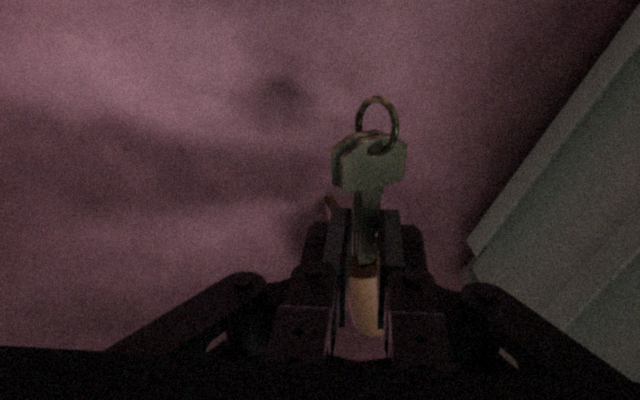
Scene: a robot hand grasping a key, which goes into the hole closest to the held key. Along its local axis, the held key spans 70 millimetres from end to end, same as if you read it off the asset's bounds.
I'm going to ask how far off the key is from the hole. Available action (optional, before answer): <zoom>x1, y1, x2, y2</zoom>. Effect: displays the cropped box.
<zoom>300, 190, 420, 310</zoom>
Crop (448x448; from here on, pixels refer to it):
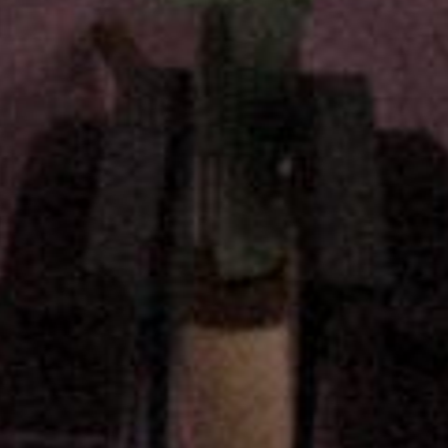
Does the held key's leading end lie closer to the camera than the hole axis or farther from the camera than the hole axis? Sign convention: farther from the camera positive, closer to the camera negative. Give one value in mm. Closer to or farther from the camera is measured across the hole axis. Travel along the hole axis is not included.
-3
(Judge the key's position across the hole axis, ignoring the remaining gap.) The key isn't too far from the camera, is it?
No, it isn't.
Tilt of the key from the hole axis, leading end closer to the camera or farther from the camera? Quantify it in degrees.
7° farther
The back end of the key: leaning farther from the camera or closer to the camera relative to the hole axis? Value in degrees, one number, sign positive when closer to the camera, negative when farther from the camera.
7
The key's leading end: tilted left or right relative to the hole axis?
left
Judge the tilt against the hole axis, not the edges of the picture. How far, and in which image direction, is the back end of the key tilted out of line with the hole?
7° to the right
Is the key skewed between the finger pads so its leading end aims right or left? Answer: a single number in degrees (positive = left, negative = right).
1
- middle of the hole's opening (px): (244, 257)
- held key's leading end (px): (235, 255)
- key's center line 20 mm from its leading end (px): (240, 125)
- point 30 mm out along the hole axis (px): (206, 36)
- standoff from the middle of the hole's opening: 4 mm
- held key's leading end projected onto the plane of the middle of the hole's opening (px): (240, 284)
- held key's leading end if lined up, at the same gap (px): (239, 228)
